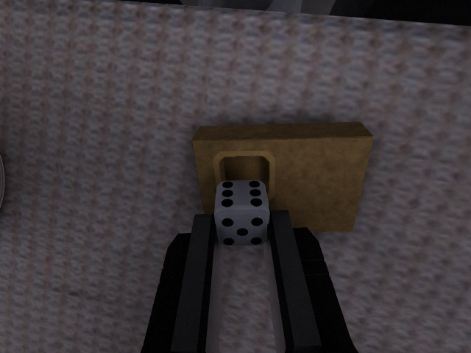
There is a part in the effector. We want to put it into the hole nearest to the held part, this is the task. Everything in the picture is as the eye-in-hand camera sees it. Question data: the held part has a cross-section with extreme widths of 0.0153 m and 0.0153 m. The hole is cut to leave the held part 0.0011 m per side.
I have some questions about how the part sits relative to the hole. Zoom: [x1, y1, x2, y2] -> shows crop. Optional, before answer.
[170, 100, 320, 250]
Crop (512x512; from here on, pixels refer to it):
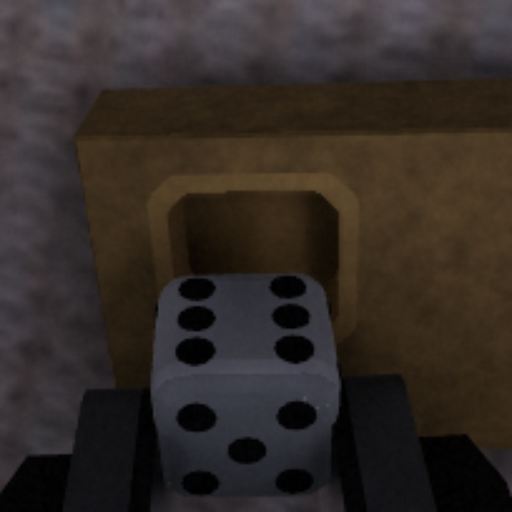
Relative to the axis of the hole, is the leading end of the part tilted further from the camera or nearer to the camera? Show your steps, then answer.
If it were straight, the part would be seen about 36° from end-on
It's seen about 41° from end-on
Its rear end leans 41 - 36 = 5° further from the camera, so its leading end points nearer to the camera
So: Nearer
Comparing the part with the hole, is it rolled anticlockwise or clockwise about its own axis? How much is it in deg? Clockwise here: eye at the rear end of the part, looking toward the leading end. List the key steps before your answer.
Across its leading end, its midline runs from [165, 328] to [319, 324]
Matched to the hole, that would run from [165, 330] to [319, 321]
So it's rolled about 3° clockwise
So: Clockwise, 3°
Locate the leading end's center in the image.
[242, 326]
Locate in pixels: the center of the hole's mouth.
[254, 266]
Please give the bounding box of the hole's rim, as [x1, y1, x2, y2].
[164, 190, 338, 334]
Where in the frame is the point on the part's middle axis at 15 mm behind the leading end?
[246, 448]
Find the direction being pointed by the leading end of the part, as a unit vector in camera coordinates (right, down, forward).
[-0.01, -0.60, 0.80]
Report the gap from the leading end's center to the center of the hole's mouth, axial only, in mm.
10.8 mm
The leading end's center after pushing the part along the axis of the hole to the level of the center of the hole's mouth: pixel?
[251, 266]
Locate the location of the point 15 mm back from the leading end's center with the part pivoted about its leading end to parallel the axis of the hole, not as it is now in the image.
[226, 434]
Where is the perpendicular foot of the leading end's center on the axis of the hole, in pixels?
[246, 325]
